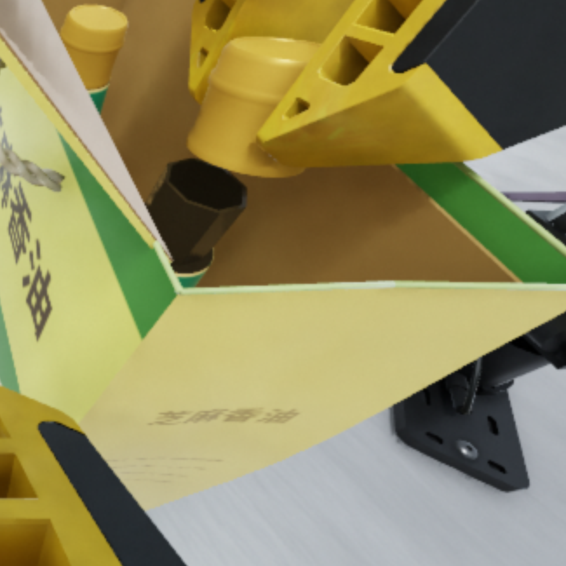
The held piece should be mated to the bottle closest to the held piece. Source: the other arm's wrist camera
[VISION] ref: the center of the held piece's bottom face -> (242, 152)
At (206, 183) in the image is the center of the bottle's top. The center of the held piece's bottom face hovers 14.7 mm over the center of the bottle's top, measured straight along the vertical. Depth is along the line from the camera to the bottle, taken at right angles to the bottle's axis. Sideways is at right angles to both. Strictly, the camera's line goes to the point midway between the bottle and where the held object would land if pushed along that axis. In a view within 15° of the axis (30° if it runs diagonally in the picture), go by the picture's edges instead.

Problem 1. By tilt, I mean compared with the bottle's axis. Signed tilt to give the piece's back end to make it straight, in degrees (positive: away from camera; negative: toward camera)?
-10.2°
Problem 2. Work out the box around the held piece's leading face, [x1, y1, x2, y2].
[185, 132, 305, 177]
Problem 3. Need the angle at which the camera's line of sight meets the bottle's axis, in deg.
54.6 degrees
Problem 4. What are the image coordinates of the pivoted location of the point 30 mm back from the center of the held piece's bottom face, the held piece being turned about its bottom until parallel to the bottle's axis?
(300, 72)
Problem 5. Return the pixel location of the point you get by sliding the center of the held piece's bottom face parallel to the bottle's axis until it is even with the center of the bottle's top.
(220, 184)
